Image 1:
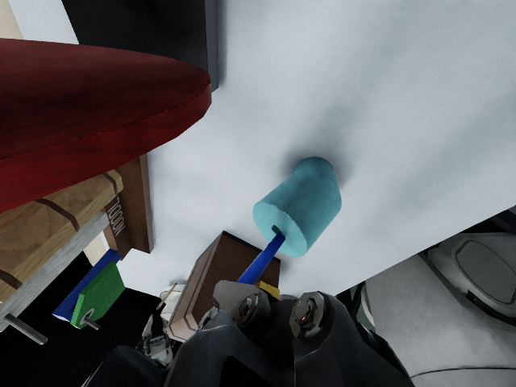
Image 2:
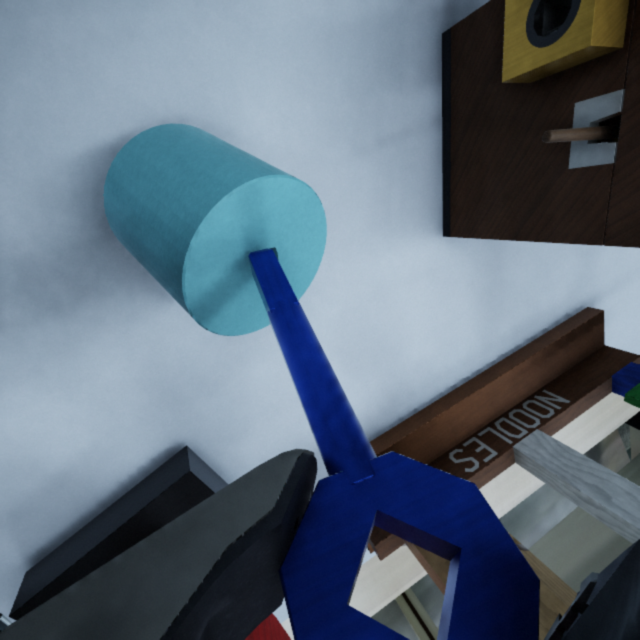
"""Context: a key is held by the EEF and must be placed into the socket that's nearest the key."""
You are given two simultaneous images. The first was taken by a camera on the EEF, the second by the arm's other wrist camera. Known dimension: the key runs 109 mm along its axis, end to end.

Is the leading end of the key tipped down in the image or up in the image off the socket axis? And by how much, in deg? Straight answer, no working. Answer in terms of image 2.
Up, 17°
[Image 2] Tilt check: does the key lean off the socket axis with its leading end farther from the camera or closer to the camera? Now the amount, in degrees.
Farther, 17°
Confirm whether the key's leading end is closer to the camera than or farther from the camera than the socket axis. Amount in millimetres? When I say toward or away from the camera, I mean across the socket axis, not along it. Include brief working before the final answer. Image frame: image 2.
Image 2: leading end at [260, 257], socket at [265, 264]
Image 1: leading end at [281, 236], socket at [276, 230]
Let g be the gap along the axis, d the offset away from image 2's camera, and s the offset downward in image 2
s ≈ -0.8 mm
In image 2 it looks -2.6 mm out along the axis: 0.74 g + 0.67 d = -2.6
In image 1 it looks 5.8 mm across the axis (down is positive): -0.82 d - 0.58 s = 5.8
Solving: g = 2.4 mm, d = -6.5 mm
So: Closer, 6.5 mm
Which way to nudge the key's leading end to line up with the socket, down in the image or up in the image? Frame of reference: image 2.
Down
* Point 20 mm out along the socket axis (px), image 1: [261, 246]
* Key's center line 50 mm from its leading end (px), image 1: [250, 276]
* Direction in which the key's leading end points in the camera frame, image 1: [0.49, -0.33, 0.81]
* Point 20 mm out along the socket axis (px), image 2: [303, 293]
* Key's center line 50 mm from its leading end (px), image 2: [310, 371]
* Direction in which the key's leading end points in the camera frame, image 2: [-0.35, -0.64, 0.68]
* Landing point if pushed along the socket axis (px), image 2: [255, 254]
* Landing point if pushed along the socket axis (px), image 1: [282, 234]
